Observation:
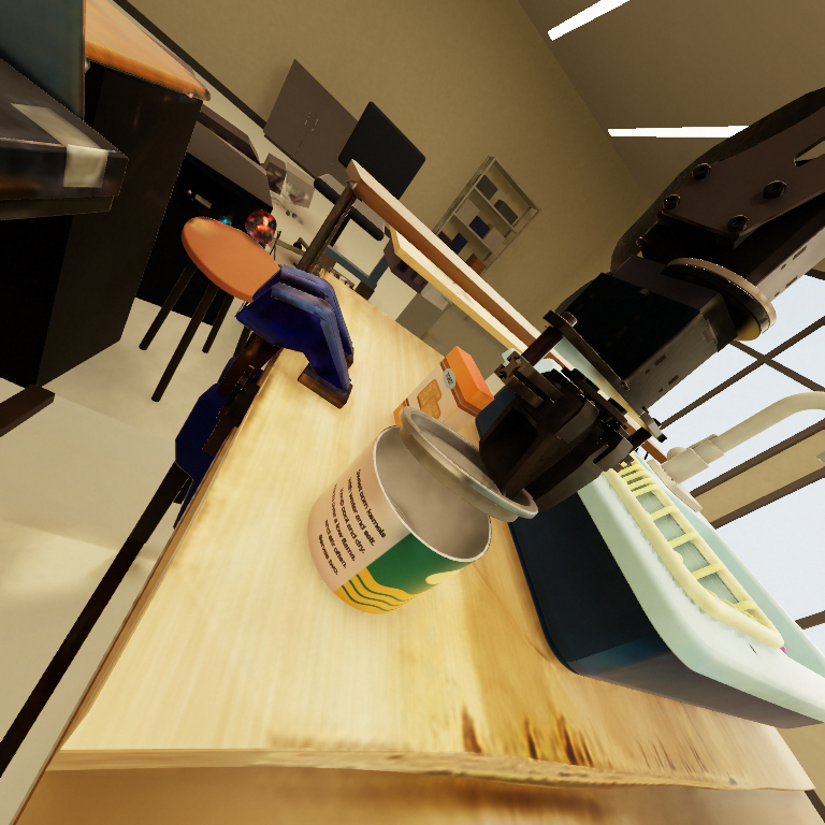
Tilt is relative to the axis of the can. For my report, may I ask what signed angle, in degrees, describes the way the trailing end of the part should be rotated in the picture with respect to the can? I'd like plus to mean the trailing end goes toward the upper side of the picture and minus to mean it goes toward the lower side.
-12°
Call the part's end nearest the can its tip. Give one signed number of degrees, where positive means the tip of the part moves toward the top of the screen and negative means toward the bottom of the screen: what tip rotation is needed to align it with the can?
12
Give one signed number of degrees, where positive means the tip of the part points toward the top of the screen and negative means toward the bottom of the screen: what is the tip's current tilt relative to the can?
-12
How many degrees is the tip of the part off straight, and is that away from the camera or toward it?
14°, toward the camera
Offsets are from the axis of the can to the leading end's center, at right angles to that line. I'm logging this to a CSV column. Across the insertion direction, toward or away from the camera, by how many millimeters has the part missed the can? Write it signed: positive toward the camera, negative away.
-3.1
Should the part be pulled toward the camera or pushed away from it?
pulled
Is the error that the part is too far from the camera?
Yes
